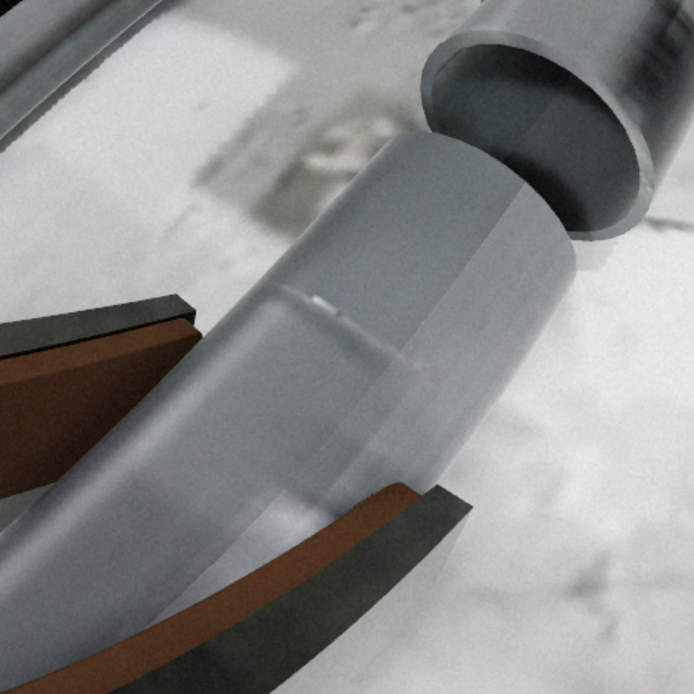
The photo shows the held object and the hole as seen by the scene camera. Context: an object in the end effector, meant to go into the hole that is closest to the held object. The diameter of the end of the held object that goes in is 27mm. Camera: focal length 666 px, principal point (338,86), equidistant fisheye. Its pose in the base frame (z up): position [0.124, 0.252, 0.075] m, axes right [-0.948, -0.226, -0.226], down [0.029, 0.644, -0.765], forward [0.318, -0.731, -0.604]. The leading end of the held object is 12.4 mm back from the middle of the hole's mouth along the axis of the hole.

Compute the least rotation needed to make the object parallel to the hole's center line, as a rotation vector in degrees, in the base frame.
[0, 0, 0]

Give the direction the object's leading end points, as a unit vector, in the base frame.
[-0.47, -0.88, 0.02]
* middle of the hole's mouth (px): (530,143)
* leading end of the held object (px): (473,222)
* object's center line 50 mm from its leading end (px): (158,570)
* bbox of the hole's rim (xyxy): [434, 42, 641, 228]
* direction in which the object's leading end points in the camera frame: [0.64, -0.60, 0.48]
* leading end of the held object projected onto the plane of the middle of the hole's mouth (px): (528,151)
